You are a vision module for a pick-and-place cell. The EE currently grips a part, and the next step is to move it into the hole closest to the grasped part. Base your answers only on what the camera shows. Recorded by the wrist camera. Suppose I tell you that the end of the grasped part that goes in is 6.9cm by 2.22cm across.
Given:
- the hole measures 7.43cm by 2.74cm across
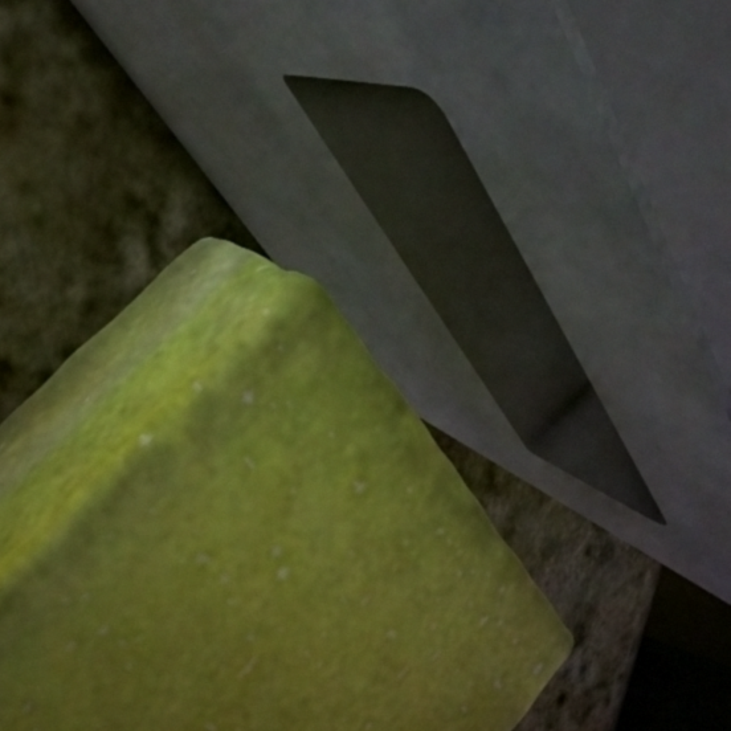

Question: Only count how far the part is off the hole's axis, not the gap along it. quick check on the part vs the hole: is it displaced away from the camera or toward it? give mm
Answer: toward the camera, 3 mm

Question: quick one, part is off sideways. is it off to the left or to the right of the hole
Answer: to the right

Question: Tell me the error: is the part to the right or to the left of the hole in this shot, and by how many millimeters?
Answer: To the right, 4 millimeters

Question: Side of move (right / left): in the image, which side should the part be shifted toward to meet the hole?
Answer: Left
